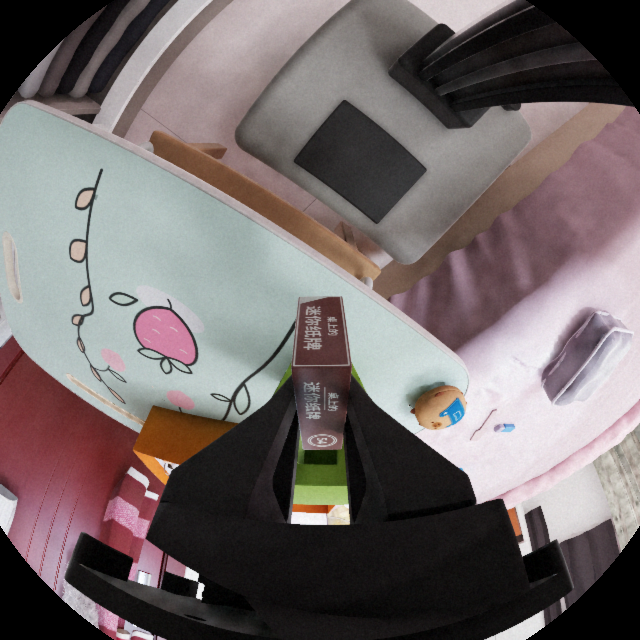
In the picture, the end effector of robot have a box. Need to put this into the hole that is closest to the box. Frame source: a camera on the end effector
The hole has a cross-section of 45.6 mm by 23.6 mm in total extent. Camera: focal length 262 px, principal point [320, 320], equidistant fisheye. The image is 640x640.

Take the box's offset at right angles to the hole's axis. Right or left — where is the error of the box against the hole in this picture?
Right
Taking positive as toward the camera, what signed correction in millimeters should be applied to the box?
-5 mm
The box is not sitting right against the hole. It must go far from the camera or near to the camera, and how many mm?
Far from the camera, by 5 mm.
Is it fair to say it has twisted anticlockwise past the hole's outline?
Yes
